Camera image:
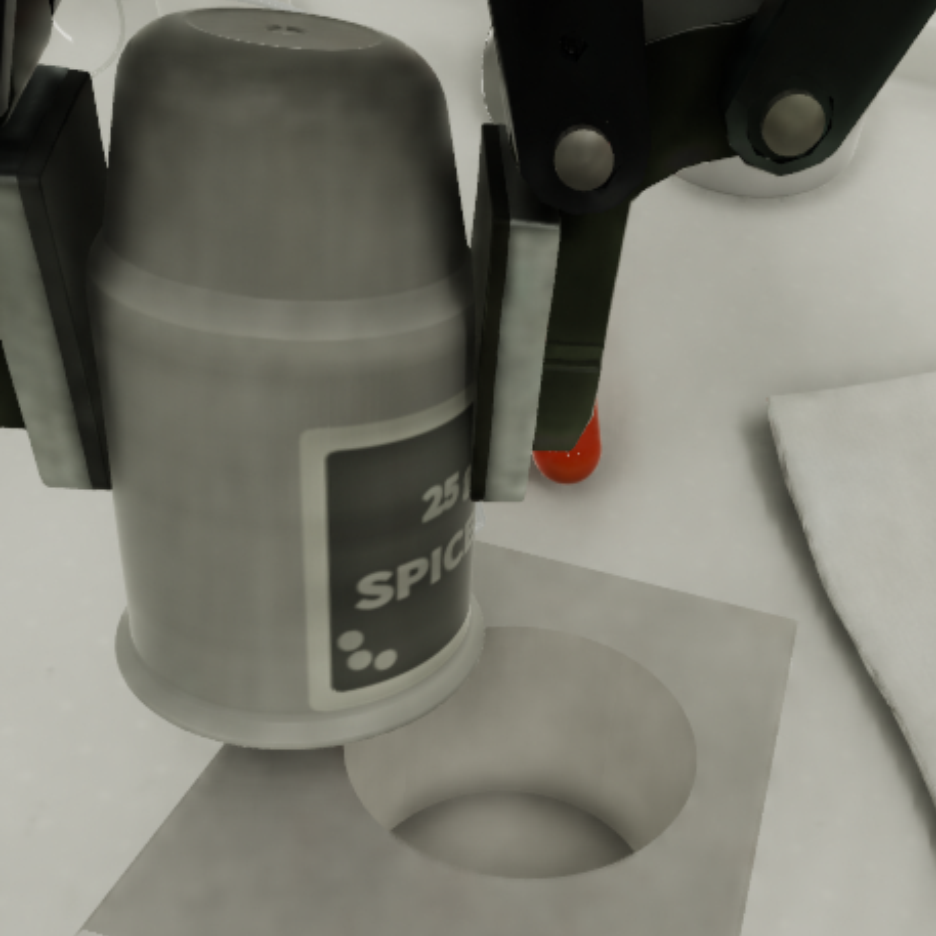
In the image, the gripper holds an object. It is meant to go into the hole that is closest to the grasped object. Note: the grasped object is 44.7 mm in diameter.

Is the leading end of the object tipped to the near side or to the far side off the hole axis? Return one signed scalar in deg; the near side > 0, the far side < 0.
2
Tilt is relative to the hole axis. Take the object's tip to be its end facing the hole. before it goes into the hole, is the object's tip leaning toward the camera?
yes
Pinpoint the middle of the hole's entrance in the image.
[524, 737]
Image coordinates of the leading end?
[308, 639]
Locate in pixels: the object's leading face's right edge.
[480, 642]
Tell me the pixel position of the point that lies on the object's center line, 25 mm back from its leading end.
[302, 470]
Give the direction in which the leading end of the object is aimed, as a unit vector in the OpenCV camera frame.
[-0.14, 0.82, 0.56]
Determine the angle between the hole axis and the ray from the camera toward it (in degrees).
45
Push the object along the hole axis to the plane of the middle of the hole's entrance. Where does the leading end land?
[311, 714]
